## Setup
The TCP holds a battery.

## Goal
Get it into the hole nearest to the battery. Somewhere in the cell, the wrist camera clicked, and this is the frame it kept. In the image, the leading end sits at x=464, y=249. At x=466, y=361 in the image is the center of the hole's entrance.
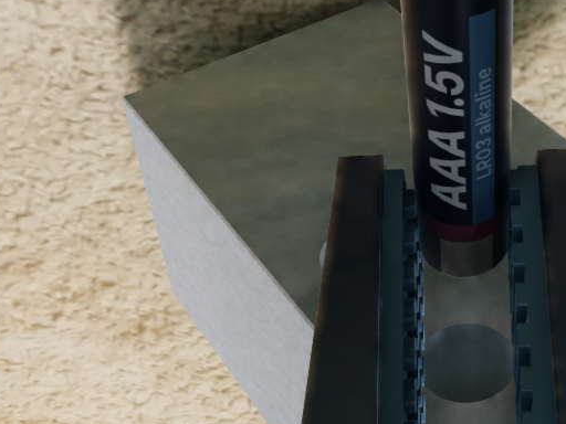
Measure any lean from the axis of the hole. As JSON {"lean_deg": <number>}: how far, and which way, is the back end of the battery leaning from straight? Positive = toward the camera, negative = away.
{"lean_deg": 7}
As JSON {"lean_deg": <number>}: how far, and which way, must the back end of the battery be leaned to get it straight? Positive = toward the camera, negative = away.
{"lean_deg": -7}
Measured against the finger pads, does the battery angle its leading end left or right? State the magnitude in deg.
left, 1°
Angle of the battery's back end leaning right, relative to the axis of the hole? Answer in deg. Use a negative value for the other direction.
0
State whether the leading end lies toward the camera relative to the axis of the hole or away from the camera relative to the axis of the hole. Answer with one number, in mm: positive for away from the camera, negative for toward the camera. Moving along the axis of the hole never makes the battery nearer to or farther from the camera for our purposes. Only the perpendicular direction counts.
0.0
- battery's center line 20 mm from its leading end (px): x=460, y=127
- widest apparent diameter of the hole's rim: 99 px
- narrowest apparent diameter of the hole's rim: 78 px
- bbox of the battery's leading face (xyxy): [420, 216, 507, 285]
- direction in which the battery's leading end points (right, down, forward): [0.00, 0.73, 0.68]
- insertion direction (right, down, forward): [0.01, 0.81, 0.59]
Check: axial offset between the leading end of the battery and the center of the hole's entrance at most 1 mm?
no
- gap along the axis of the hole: 19.3 mm
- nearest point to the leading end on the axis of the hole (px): x=462, y=250
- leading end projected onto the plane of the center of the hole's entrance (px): x=468, y=361
